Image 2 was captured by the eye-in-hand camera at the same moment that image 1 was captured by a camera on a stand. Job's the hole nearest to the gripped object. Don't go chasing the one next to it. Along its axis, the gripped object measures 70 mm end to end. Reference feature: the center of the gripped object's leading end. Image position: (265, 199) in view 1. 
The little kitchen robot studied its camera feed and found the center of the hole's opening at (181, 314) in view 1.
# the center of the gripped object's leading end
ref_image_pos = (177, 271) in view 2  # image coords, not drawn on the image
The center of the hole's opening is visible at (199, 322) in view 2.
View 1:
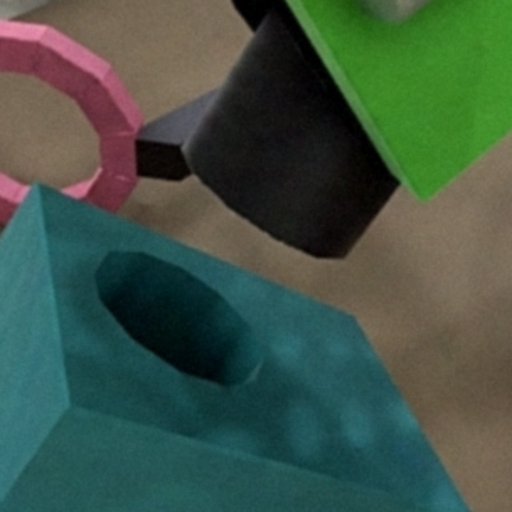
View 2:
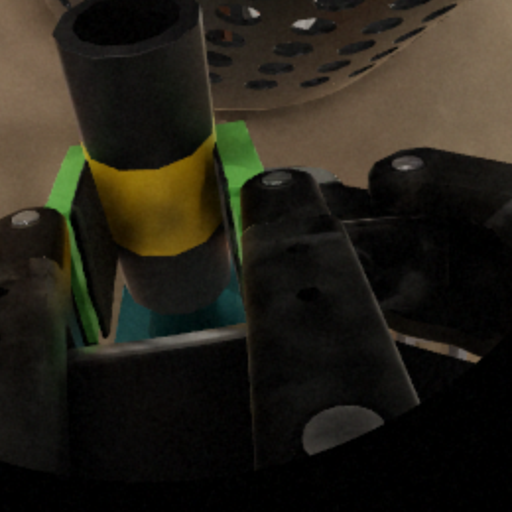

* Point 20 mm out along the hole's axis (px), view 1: (263, 202)
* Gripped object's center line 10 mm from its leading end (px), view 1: (307, 139)
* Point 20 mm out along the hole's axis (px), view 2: (191, 276)
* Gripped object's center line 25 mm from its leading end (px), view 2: (162, 201)
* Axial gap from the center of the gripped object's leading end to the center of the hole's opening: 19.3 mm
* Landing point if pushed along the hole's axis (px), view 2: (186, 315)
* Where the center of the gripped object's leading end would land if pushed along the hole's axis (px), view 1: (189, 303)
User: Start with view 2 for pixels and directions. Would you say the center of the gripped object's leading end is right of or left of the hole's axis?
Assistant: Left
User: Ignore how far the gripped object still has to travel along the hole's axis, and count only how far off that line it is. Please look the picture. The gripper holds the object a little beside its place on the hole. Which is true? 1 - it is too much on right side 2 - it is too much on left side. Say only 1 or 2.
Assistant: 2
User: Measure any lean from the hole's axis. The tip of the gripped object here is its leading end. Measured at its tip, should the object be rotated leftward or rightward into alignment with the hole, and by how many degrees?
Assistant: Leftward, 2°
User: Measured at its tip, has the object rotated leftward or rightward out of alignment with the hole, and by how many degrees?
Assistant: Rightward, 2°
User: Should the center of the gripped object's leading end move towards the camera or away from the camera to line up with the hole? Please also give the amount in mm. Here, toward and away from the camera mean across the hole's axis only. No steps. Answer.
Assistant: 3.0 mm towards
